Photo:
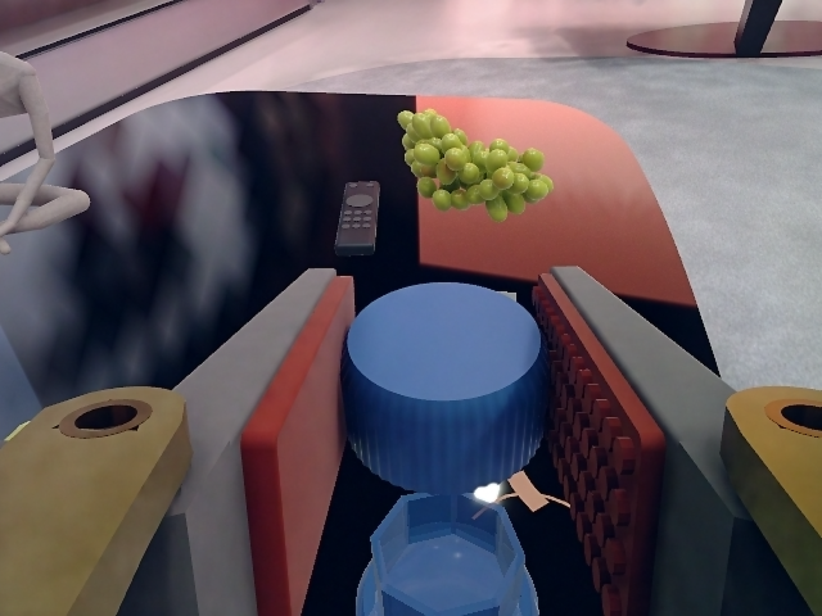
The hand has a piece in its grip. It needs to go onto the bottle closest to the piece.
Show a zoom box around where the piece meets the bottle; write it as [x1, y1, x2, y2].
[220, 196, 640, 616]
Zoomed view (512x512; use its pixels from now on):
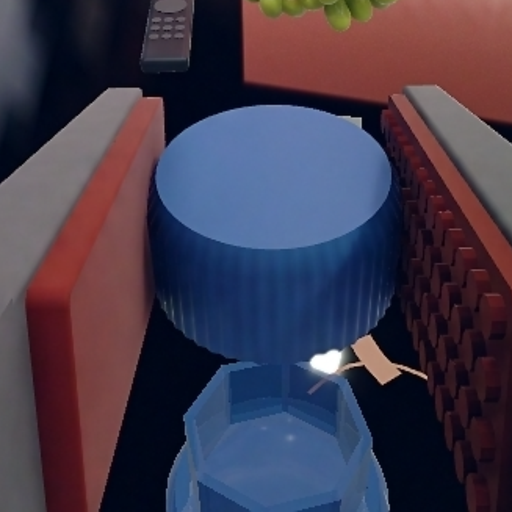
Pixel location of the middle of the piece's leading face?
(273, 268)
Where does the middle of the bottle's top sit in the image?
(276, 427)
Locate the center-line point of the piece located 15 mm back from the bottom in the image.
(272, 175)
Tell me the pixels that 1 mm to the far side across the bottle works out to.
6.6
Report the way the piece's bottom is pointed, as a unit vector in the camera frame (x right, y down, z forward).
[0.04, 0.82, 0.58]
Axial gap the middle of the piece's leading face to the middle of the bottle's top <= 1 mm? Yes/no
No
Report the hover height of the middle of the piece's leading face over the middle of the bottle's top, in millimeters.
20.2 mm
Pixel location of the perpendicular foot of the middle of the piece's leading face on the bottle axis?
(276, 324)
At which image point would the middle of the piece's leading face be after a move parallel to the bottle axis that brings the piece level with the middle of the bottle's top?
(274, 370)
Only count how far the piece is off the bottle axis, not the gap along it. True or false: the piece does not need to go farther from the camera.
True
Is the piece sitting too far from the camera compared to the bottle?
Yes
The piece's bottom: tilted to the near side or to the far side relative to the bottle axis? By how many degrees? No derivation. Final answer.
Near side, 1°
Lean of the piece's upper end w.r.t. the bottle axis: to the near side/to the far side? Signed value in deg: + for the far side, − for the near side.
+1
